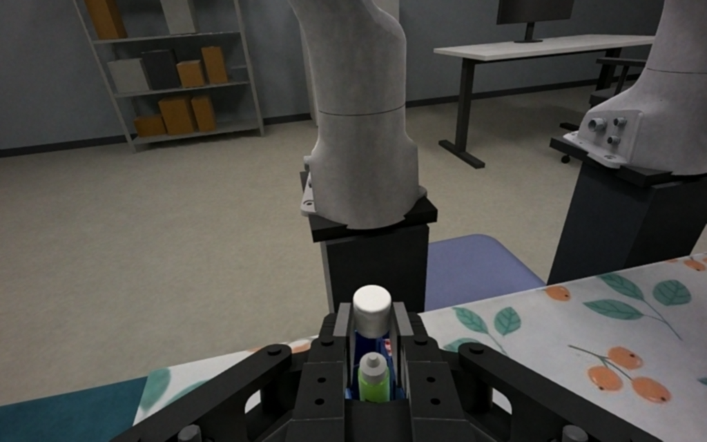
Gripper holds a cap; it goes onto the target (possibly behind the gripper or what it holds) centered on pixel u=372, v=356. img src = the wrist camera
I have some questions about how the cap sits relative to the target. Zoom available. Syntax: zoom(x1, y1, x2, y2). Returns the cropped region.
zoom(300, 270, 430, 400)
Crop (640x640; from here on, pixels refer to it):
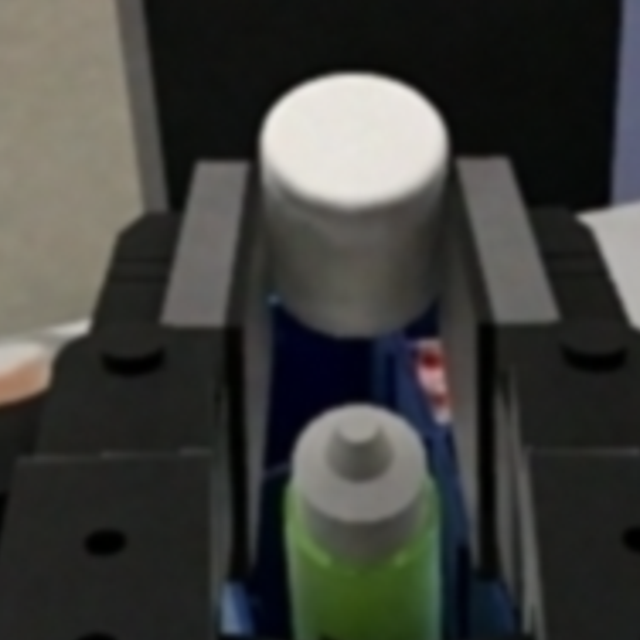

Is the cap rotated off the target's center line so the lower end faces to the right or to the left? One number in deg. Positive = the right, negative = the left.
-2

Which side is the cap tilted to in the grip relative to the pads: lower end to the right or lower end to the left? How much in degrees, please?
0°

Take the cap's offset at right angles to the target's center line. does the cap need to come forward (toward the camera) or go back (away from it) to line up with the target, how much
back, 3.7 mm

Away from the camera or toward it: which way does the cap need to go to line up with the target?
away

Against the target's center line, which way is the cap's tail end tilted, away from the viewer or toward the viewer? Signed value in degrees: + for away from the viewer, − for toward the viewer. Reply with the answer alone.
-1

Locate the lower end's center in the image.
(354, 266)

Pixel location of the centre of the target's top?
(357, 424)

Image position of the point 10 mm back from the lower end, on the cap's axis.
(354, 196)

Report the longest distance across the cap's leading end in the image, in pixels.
176

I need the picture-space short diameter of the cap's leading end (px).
137

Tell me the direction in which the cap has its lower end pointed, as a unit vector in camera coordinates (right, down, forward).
[0.04, 0.85, 0.52]

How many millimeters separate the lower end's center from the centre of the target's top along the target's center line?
29.0 mm

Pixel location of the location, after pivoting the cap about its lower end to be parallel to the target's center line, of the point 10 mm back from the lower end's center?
(351, 195)

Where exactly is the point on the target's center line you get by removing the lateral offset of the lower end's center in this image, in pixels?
(348, 239)

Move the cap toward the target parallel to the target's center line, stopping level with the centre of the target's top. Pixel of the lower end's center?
(363, 453)

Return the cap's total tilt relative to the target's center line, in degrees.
2
